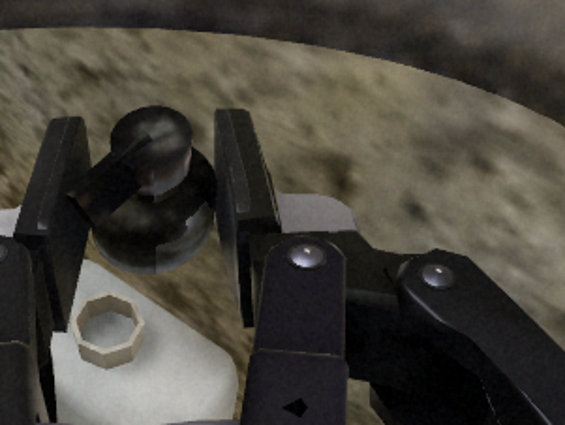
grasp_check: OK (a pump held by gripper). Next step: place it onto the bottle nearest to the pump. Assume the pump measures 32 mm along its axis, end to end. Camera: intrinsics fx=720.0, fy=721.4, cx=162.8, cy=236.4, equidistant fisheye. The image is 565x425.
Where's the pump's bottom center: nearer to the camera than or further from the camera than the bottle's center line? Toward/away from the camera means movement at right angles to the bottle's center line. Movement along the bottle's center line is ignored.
Nearer

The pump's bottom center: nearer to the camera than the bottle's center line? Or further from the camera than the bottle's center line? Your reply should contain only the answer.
Nearer

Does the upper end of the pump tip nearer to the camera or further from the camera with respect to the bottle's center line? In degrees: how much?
10.2 degrees nearer

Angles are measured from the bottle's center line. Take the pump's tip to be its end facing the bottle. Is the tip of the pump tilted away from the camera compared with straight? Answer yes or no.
yes

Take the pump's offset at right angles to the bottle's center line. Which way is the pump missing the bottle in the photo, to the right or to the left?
It's missing it to the right.

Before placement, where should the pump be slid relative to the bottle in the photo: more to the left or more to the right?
It should be slid more to the left.
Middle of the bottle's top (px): (106, 321)
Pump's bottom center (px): (152, 222)
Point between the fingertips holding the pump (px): (152, 164)
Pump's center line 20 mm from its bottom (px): (151, 169)
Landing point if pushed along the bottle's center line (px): (156, 341)
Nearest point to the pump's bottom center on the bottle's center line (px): (89, 199)
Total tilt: 10.2 degrees
